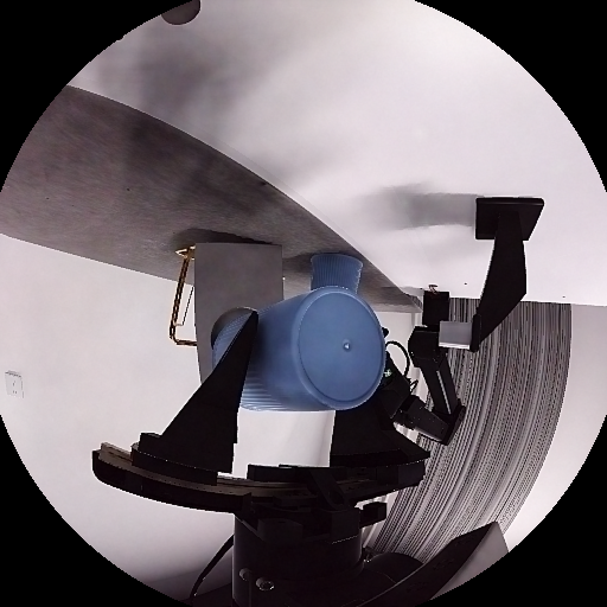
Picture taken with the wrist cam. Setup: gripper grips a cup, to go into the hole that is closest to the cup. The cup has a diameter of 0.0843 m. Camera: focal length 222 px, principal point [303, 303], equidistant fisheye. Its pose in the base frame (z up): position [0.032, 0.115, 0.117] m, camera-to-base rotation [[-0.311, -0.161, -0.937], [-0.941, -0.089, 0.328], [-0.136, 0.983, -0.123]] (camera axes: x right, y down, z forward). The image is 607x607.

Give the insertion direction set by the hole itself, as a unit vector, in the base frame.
[-0.72, 0.69, 0.00]
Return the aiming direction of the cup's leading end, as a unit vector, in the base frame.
[-0.64, 0.73, 0.26]
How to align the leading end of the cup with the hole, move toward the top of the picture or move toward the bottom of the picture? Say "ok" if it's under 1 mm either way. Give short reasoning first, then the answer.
Leading end at [260, 361], hole at [243, 339]
Gap along the axis ≈ 107.9 mm
Pushed straight in, it lands at [240, 345]
Its miss has a component of 5.9 px toward the bottom of the picture
Scale that way ≈ 0.76 px/mm
Offset = 5.9 / 0.76 = 7.8 mm
Answer: up
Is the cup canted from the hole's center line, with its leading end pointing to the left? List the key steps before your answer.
Leading end at [260, 361]
50 mm back along its center line: [287, 356]
If it were straight, that would be at [280, 376]
The difference has a component of 8.7 px to the right
At about 1.46 px/mm, that's 8.7 / 1.46 = 6.0 mm
Its tail end leans asin(6.0 / 50) = 7° that way, so its leading end points to the left
Answer: yes
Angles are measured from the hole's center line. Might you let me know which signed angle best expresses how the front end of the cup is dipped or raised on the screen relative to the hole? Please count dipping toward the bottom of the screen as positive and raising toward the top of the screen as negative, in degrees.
+14°
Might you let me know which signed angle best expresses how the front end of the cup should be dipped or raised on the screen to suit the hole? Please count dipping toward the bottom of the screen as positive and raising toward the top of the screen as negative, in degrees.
-14°
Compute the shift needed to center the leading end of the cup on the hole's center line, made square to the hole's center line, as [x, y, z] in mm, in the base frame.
[-1.9, -1.9, -8.3]
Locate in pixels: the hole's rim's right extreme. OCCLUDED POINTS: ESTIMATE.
[274, 339]
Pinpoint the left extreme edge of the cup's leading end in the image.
[211, 363]
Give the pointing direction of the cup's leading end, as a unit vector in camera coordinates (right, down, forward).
[-0.52, 0.29, 0.80]
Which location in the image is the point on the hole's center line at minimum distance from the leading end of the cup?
[265, 352]
